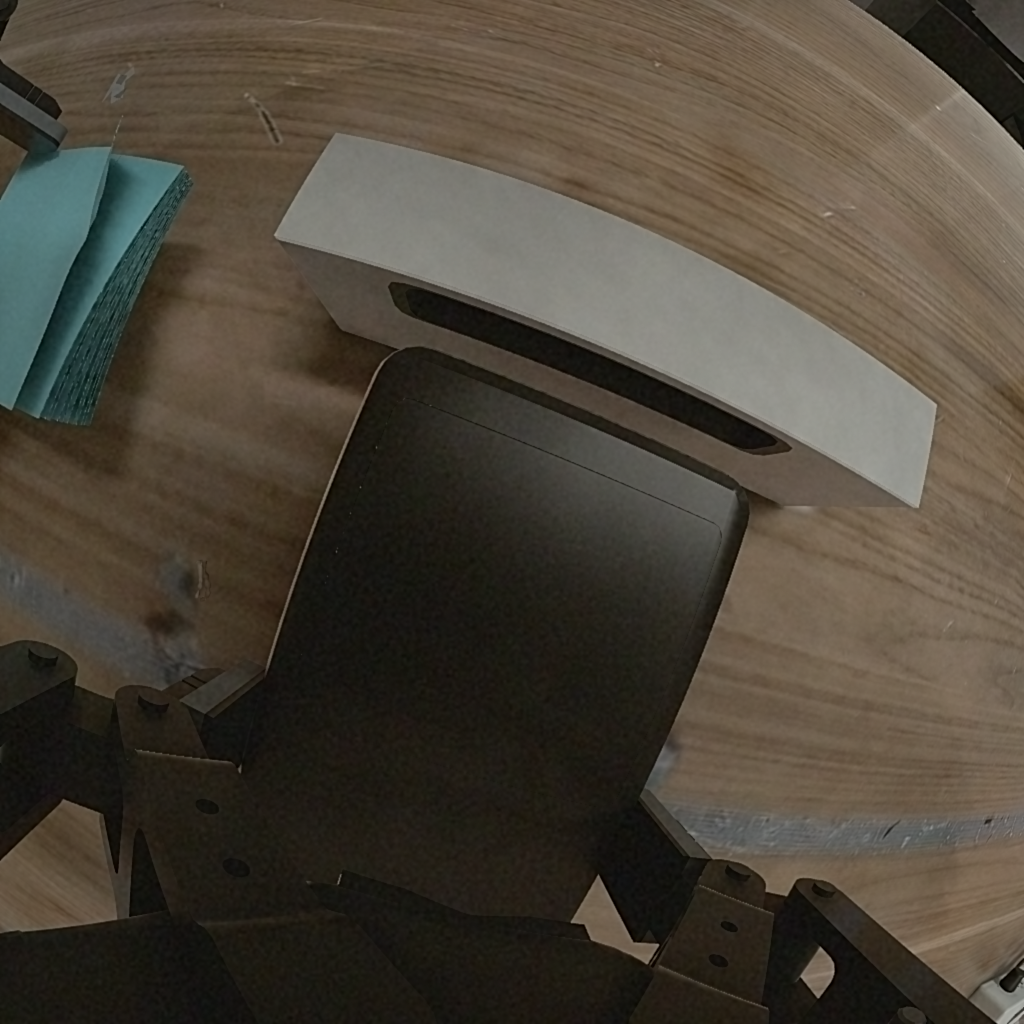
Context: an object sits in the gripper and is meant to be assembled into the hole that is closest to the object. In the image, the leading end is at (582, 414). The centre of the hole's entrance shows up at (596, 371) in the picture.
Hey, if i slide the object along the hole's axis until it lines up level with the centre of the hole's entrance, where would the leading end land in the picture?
(597, 371)

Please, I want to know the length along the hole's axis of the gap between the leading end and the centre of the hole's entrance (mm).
10.1 mm

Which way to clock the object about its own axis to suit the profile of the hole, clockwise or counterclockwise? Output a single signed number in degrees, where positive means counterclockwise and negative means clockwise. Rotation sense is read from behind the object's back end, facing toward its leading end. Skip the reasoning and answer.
+1.1

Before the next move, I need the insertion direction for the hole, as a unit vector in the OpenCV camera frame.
[0.35, -0.94, 0.01]

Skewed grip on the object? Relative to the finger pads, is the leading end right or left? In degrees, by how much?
right, 0.2°

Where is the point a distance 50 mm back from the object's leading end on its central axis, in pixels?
(496, 640)

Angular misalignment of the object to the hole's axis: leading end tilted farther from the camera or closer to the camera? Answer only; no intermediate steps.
farther

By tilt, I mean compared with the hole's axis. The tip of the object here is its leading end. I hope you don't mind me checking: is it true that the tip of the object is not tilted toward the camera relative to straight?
Yes

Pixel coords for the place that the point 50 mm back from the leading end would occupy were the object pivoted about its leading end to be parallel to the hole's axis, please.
(499, 638)
